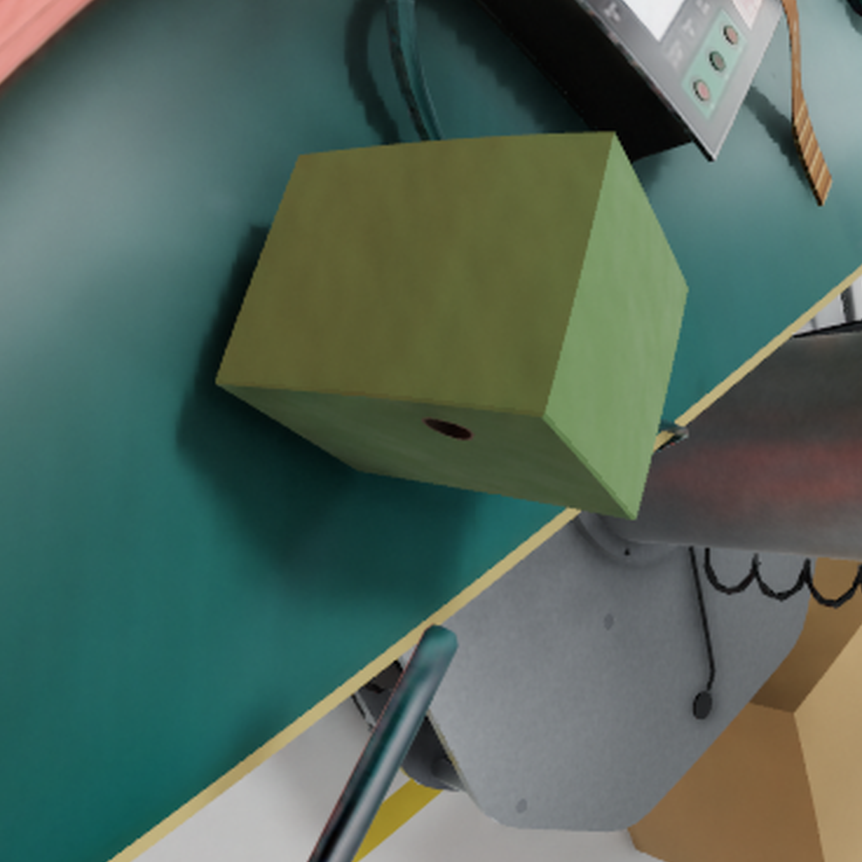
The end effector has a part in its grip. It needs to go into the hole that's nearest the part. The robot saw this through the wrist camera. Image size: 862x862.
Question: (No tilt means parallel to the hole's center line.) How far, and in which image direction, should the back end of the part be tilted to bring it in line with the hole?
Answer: 9° to the right
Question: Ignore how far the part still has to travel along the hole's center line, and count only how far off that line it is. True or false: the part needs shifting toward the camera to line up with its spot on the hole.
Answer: True
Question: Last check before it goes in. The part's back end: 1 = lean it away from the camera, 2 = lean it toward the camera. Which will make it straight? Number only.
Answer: 1
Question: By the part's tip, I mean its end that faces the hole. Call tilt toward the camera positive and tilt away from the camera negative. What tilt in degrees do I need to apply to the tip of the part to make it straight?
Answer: +8°
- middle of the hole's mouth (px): (447, 429)
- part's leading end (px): (445, 630)
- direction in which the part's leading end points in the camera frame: [0.45, -0.88, 0.17]
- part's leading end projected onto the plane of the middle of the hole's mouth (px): (499, 448)
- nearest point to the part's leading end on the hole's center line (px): (391, 612)
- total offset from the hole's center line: 8 mm
